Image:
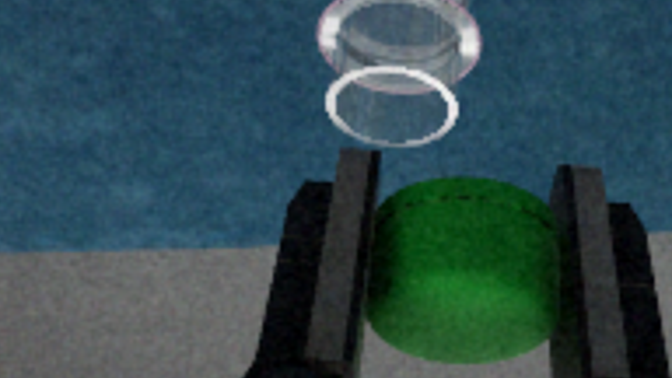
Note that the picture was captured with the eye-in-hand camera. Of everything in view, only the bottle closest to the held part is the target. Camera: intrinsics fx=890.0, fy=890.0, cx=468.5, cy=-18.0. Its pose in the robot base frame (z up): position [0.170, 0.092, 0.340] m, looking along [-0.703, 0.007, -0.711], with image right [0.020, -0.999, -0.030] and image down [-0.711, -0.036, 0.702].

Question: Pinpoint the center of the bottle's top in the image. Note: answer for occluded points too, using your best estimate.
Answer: [391, 108]
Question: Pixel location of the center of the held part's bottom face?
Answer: [465, 228]
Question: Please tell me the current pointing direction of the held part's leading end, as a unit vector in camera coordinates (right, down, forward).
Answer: [0.02, -0.69, 0.72]
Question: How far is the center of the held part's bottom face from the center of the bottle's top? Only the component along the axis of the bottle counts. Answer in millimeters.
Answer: 25.8 mm
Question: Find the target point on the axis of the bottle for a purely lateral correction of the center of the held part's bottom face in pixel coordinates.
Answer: [377, 232]
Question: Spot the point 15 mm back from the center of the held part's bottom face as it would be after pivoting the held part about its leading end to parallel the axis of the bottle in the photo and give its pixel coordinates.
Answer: [461, 316]
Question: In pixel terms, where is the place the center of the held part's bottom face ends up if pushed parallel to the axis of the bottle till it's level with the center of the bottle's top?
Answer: [469, 104]
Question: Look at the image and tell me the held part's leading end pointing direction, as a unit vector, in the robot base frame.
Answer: [-0.02, 0.01, -1.00]
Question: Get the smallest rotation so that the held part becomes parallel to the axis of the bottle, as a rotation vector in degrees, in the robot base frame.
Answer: [0, -1, 0]
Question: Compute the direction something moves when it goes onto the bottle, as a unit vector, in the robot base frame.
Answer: [0.00, 0.00, -1.00]
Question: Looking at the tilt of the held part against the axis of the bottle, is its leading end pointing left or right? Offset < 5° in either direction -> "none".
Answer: none
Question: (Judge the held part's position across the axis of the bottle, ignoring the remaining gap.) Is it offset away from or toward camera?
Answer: Toward
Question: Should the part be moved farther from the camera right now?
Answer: Yes
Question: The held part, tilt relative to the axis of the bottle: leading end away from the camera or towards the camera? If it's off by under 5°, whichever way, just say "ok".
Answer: ok
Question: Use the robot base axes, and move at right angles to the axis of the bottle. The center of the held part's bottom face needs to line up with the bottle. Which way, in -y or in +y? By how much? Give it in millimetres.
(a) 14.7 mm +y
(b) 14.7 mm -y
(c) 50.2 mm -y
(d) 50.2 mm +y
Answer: a
